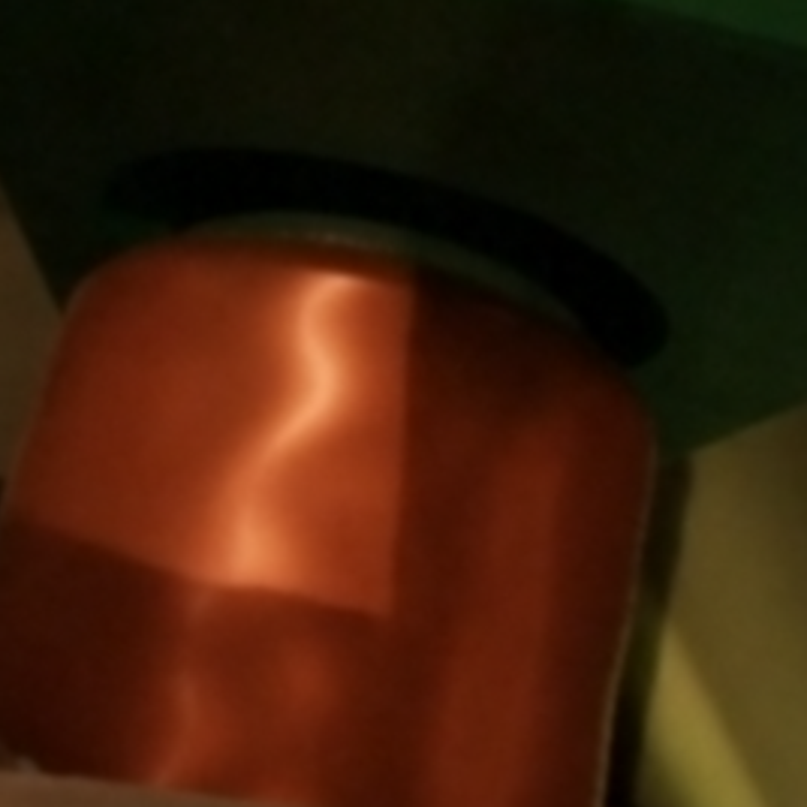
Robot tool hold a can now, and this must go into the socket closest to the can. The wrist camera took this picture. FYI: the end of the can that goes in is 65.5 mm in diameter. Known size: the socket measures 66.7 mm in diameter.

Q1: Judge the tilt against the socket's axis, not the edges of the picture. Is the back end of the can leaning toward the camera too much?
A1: Yes
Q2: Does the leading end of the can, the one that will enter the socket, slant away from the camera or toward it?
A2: away
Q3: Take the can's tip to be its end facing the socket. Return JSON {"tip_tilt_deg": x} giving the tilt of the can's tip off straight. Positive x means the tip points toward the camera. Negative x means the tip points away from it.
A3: {"tip_tilt_deg": -5}
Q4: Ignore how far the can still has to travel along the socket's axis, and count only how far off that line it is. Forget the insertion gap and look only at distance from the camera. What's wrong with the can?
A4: Too close to the camera.
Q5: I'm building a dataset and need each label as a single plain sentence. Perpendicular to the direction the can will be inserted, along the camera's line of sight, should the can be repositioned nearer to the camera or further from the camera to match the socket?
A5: It should be repositioned further from the camera.
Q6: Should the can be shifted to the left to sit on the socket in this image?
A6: Yes
